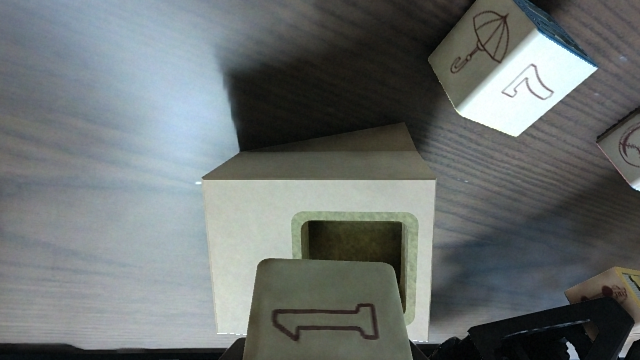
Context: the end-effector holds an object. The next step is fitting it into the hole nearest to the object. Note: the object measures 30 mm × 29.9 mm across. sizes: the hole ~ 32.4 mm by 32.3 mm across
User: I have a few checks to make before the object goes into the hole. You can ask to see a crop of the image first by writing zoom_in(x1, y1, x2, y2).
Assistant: zoom_in(250, 90, 520, 360)
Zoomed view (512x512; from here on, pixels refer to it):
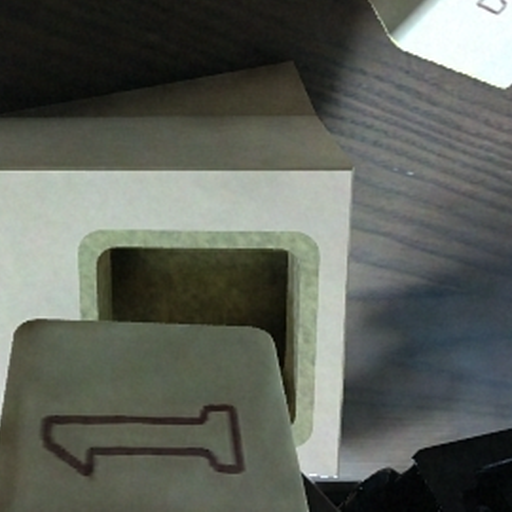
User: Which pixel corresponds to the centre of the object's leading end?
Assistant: (137, 405)
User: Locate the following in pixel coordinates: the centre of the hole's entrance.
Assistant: (197, 342)
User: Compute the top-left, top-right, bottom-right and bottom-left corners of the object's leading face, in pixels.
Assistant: (12, 315), (278, 325), (239, 480), (17, 473)
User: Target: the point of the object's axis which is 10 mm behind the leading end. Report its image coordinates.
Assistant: (138, 479)
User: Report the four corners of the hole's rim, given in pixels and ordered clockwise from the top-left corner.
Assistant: (95, 246), (301, 248), (295, 433), (101, 427)
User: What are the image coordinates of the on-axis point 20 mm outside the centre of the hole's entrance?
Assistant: (195, 409)
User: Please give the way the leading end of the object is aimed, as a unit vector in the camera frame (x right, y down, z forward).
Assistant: [-0.01, -0.58, 0.81]
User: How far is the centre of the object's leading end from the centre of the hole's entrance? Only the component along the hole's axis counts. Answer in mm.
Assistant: 30.2 mm
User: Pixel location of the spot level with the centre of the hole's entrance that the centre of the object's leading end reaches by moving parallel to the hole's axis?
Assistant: (153, 303)
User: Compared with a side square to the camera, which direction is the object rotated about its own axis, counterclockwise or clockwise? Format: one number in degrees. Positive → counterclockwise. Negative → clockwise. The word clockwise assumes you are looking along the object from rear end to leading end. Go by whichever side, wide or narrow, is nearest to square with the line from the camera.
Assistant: -5
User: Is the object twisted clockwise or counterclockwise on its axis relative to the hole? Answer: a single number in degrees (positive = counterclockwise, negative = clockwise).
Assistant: -6
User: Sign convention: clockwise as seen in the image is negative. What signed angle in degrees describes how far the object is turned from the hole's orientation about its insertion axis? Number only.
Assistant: -6
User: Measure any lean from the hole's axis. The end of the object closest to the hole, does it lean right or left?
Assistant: It leans left.
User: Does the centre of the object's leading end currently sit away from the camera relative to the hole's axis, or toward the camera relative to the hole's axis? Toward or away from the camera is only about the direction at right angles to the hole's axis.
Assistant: Toward
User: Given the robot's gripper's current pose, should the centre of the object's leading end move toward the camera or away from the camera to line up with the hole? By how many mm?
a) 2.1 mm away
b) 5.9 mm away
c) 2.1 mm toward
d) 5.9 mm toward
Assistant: b
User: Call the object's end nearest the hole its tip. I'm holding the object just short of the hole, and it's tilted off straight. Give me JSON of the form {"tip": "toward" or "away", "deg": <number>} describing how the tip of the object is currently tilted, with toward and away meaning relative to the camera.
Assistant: {"tip": "toward", "deg": 20}
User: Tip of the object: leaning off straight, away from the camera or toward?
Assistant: Toward
